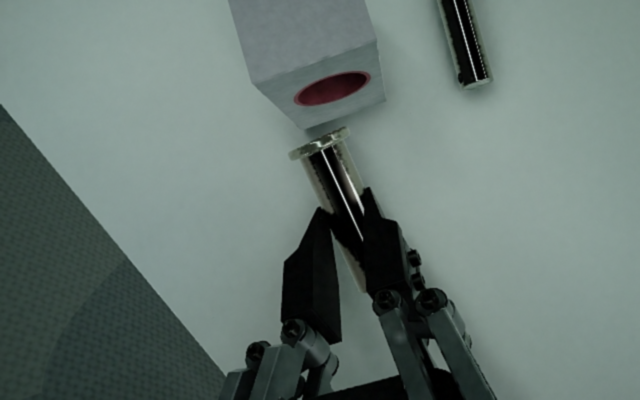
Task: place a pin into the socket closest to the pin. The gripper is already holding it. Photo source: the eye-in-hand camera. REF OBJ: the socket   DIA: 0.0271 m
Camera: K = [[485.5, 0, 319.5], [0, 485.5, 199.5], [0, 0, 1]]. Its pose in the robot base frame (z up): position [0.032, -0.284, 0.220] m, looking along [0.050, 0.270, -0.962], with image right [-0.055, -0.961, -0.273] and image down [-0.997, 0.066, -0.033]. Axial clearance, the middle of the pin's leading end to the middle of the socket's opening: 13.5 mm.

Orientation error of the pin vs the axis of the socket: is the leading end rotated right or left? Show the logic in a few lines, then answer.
Leading end at (316, 138)
30 mm back along its center line: (346, 206)
If it were straight, that would be at (337, 210)
The difference has a component of 9.3 px right
At about 2.5 px/mm, that's 9.3 / 2.5 = 3.7 mm
Its tail end leans asin(3.7 / 30) = 7° that way, so its leading end points left
=> Left
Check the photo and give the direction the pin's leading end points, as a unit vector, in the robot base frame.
[0.92, 0.30, 0.26]
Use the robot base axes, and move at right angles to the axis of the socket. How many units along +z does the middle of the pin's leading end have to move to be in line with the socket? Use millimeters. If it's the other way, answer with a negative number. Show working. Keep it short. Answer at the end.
Move right ≈ 11.3 mm, along [0.23, -0.95, -0.19]
Move farther from the camera ≈ -12.1 mm, along [-0.05, 0.19, -0.98]
z: 11.3 × -0.19 + -12.1 × -0.98 = 9.7 mm
=> +9.7
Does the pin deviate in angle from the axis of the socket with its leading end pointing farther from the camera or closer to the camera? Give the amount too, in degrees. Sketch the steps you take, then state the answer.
If it were straight, the pin would be seen about 77° from end-on
It's seen about 90° from end-on
Its tail end leans 90 - 77 = 13° farther from the camera, so its leading end points closer to the camera
=> Closer, 13 degrees
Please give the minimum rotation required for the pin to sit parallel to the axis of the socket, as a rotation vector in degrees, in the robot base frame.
[-4, 15, -4]
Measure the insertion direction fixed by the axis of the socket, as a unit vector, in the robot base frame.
[0.97, 0.24, 0.00]
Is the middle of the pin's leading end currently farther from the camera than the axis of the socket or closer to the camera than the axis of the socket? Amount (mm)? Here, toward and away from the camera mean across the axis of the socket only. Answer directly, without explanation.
Farther, 12.1 mm
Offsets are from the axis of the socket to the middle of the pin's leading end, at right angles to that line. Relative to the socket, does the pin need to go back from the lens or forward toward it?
Forward toward the lens, 12.1 mm.
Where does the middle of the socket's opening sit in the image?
(332, 89)
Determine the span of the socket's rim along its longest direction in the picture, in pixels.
72 px
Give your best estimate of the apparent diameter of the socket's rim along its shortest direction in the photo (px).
23 px
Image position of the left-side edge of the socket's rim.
(297, 100)
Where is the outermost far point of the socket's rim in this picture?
(334, 100)
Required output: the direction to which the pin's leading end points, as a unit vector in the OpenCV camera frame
[-0.41, -0.90, -0.12]
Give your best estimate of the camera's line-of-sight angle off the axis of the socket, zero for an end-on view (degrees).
72 degrees
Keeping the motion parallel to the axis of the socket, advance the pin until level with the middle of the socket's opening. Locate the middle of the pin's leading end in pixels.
(307, 107)
